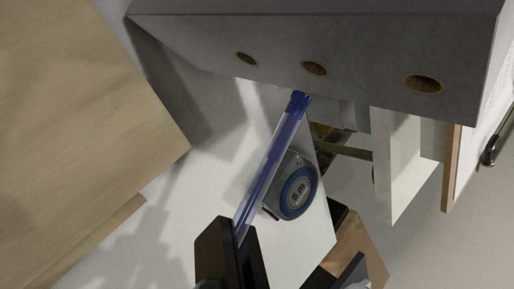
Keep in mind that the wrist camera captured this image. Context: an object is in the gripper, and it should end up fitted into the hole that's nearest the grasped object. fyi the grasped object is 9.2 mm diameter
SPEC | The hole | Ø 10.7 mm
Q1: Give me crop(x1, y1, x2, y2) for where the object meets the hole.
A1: crop(210, 40, 370, 200)
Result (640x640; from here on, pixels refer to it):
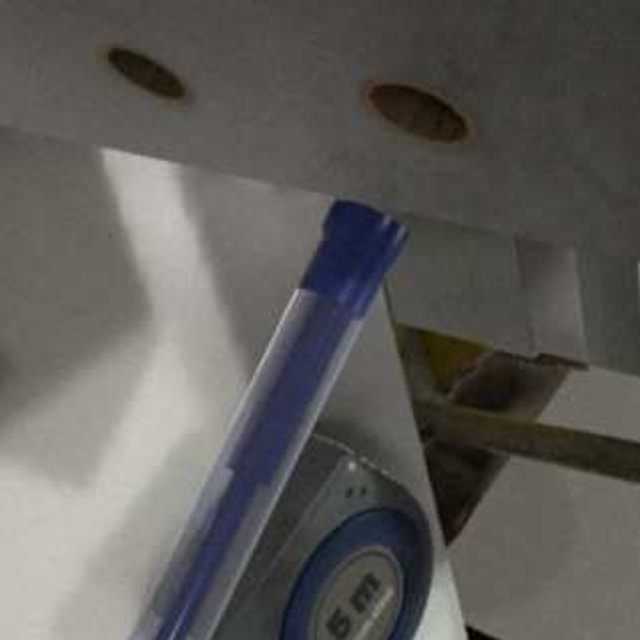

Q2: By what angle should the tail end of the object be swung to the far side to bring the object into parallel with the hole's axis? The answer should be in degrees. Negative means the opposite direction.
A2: -4

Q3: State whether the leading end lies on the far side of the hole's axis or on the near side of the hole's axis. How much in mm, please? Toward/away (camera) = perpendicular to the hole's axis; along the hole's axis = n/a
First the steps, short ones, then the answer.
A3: Leading end at [371, 218], hole at [418, 113]
Gap along the axis ≈ 10.4 mm
Pushed straight in, it lands at [413, 131]
Its miss has a component of 18.5 px to the far side
Scale that way ≈ 3.9 px/mm
Offset = 18.5 / 3.9 = 4.7 mm
Answer: 4.7 mm to the far side

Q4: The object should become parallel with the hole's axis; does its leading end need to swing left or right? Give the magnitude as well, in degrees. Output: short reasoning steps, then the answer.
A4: Leading end at [371, 218]
30 mm back along its center line: [247, 476]
If it were straight, that would be at [248, 477]
The difference has a component of 0.7 px left
At about 9.66 px/mm, that's 0.7 / 9.66 = 0.1 mm
Its tail end leans asin(0.1 / 30) = 0° that way
Answer: 0°
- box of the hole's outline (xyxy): [370, 83, 467, 142]
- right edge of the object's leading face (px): [410, 236]
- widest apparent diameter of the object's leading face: 84 px
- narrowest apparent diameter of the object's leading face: 20 px
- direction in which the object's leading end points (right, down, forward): [0.43, -0.90, -0.01]
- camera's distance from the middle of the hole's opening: 11.7 cm
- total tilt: 4°
